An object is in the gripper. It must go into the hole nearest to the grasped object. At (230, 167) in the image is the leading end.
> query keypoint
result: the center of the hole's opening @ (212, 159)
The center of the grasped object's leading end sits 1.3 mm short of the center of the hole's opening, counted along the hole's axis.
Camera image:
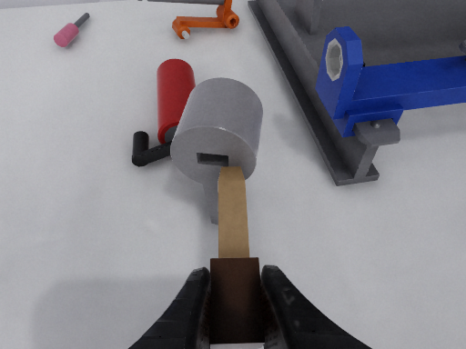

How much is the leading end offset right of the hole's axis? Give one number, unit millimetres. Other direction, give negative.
8.9
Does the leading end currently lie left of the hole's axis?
no
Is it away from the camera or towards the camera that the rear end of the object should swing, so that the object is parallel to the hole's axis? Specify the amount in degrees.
towards, 4 degrees
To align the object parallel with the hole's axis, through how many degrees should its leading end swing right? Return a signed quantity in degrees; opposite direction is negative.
11
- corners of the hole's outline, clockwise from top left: (196, 152), (228, 155), (228, 166), (197, 163)
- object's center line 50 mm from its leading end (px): (234, 275)
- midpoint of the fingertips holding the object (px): (235, 289)
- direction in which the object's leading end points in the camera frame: [-0.03, -0.82, 0.57]
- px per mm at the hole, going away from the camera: 1.5
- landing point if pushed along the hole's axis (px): (231, 165)
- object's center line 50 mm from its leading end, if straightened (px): (210, 268)
